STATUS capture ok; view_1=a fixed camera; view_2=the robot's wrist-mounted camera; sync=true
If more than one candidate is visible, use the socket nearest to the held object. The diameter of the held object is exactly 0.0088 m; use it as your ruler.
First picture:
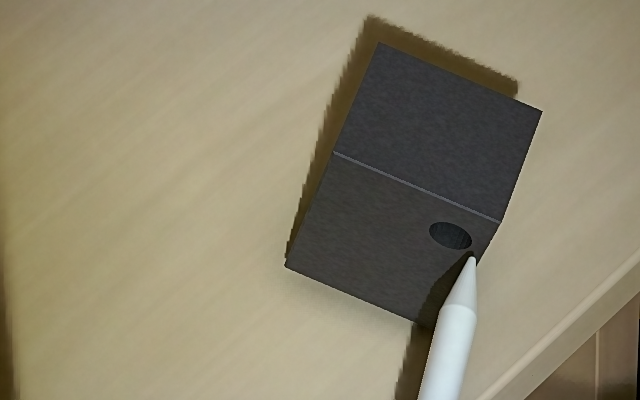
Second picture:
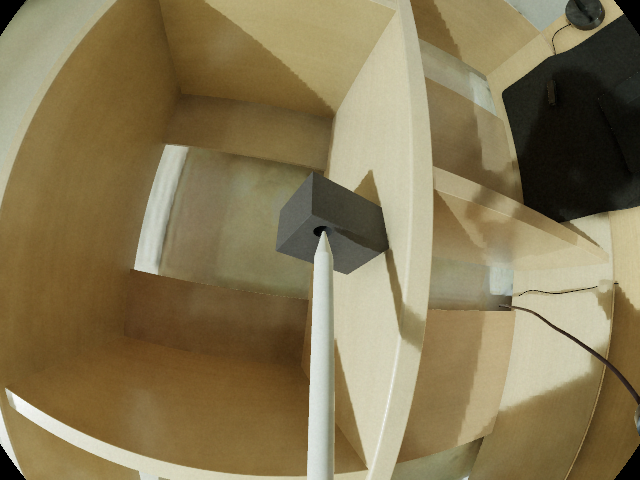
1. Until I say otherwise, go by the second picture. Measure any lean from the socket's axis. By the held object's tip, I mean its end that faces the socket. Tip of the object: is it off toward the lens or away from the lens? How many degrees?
Away from the lens, 7°

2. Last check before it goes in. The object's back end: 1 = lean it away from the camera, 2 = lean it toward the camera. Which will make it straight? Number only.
1

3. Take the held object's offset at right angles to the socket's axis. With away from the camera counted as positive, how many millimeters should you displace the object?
7.3 mm

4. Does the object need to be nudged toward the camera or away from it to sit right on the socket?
Away from it
